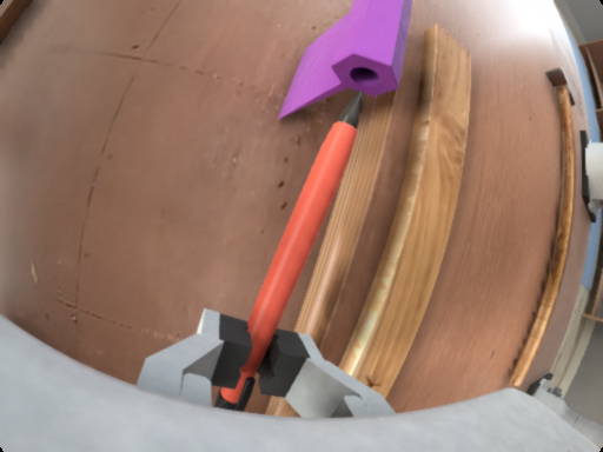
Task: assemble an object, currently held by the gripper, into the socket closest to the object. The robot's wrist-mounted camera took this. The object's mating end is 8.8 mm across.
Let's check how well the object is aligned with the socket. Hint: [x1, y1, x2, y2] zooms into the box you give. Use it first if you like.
[300, 40, 430, 170]
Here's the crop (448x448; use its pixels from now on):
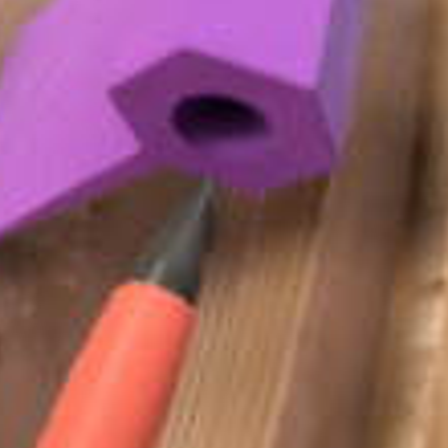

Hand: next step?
Swing the object's back end 6.2 degrees to the right and 4.4 degrees nearer to the camera, pivoting on its leading end. Then slide it straight in.
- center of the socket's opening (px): [223, 127]
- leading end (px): [212, 174]
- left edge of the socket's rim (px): [170, 113]
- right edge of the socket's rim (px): [274, 143]
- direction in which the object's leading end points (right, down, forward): [0.39, -0.92, -0.08]
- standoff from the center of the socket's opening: 5 mm
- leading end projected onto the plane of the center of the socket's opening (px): [223, 130]
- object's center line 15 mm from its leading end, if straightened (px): [172, 317]
